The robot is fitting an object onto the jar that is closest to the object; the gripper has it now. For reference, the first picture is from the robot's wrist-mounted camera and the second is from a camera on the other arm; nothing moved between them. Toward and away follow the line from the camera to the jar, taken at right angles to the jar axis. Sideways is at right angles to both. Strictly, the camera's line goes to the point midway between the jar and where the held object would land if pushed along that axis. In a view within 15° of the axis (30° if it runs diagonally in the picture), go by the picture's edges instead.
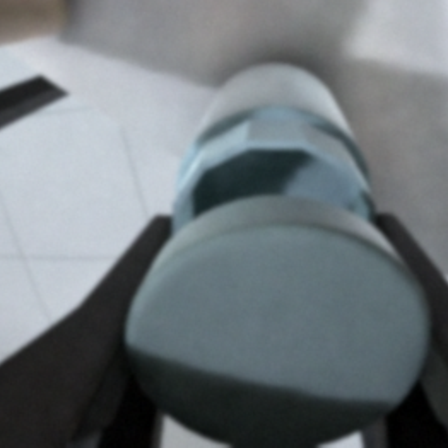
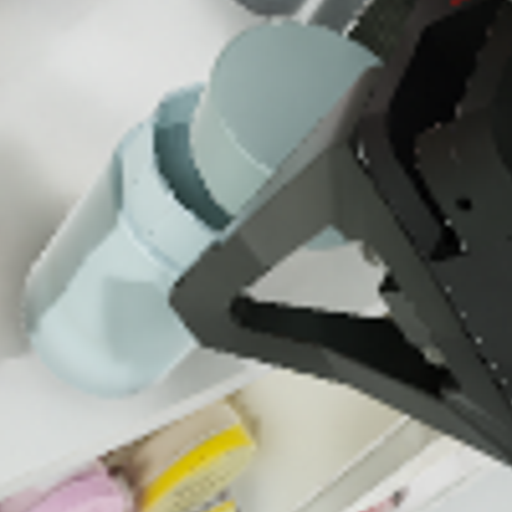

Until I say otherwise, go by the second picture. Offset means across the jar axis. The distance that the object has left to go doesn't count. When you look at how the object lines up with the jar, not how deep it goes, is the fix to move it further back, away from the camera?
No
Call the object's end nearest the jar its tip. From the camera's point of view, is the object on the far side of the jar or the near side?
The far side
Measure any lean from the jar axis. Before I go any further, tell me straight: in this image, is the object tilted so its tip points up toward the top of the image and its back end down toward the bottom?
No
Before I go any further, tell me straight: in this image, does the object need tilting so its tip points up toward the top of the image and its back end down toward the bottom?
Yes
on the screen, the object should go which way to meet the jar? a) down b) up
b
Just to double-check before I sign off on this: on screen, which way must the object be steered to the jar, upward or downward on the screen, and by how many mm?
Upward, 9.7 mm
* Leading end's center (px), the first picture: x=276, y=307
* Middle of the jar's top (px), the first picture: x=273, y=232
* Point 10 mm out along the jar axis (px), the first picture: x=273, y=262
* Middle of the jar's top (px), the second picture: x=228, y=160
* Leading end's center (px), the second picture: x=291, y=160
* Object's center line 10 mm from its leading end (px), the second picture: x=308, y=125
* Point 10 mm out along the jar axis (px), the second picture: x=250, y=131
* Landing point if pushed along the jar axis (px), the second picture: x=269, y=188
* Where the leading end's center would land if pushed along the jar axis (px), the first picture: x=276, y=276
